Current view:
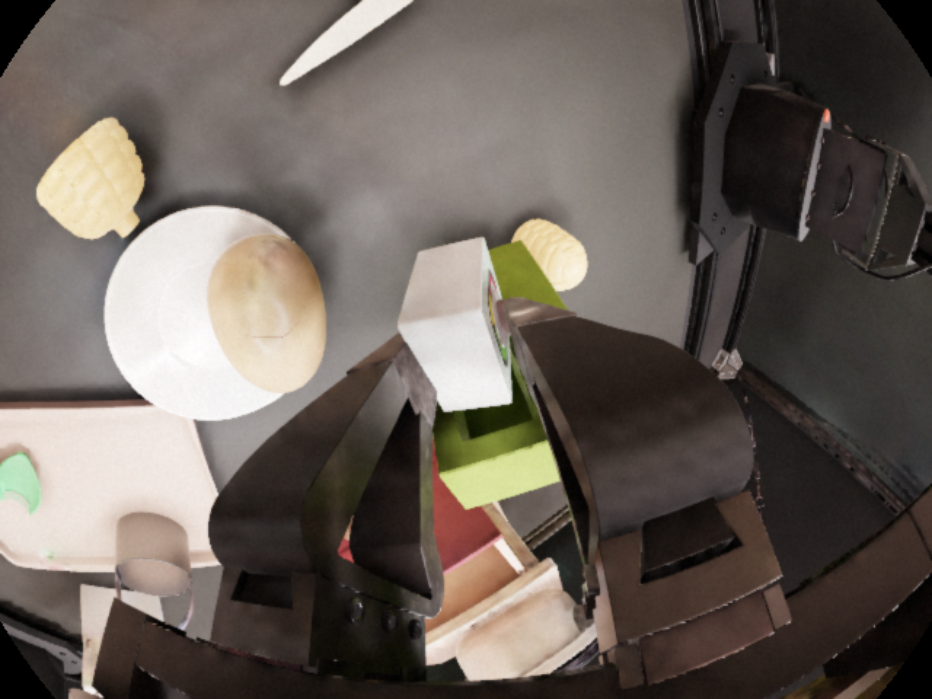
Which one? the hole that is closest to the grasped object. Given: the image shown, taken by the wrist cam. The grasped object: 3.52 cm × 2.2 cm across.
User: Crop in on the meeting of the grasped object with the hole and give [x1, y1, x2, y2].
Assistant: [350, 190, 630, 470]
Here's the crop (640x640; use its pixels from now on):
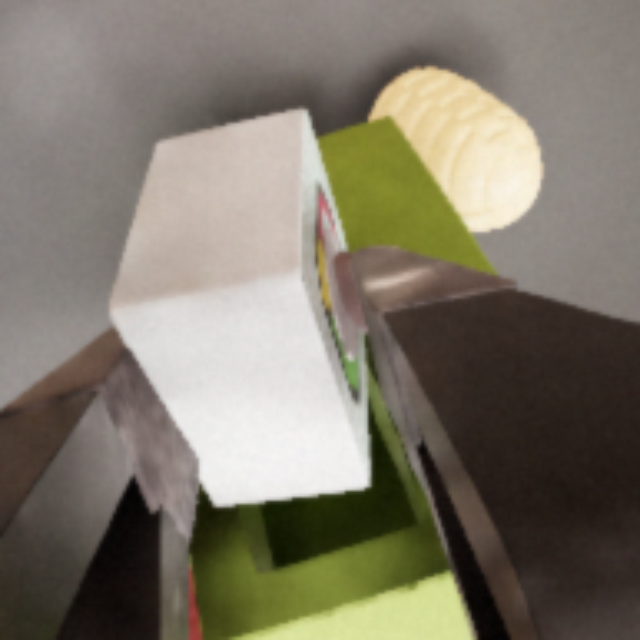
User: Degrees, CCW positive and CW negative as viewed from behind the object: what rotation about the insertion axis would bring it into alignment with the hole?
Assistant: 14°
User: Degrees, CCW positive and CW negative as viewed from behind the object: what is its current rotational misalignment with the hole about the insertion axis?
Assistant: -14°
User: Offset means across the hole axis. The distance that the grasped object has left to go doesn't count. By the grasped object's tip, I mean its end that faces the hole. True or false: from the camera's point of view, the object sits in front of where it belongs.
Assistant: False
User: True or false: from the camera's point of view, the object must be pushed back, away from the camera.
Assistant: False
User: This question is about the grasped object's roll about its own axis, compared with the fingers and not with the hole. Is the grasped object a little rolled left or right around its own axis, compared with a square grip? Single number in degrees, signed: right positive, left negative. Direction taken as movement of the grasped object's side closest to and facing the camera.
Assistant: -7
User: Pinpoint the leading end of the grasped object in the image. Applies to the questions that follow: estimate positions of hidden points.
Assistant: (296, 401)
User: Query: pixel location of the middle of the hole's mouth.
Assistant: (310, 444)
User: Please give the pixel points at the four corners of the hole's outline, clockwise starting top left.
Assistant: (212, 381), (356, 333), (429, 520), (252, 577)
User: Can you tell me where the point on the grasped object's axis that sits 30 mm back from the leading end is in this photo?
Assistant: (232, 237)
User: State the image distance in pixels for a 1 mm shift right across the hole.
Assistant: 7.1
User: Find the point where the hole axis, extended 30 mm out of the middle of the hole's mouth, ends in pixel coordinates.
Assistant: (251, 285)
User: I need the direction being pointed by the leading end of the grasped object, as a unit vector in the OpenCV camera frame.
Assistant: [0.28, 0.68, 0.68]
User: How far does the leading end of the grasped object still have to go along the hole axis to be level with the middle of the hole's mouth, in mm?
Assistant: 3.5 mm
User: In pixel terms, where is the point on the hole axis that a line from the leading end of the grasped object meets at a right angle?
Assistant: (304, 428)
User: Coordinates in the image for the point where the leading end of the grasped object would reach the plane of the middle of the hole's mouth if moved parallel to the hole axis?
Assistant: (301, 417)
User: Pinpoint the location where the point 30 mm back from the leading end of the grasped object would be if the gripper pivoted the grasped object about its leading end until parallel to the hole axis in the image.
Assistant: (235, 237)
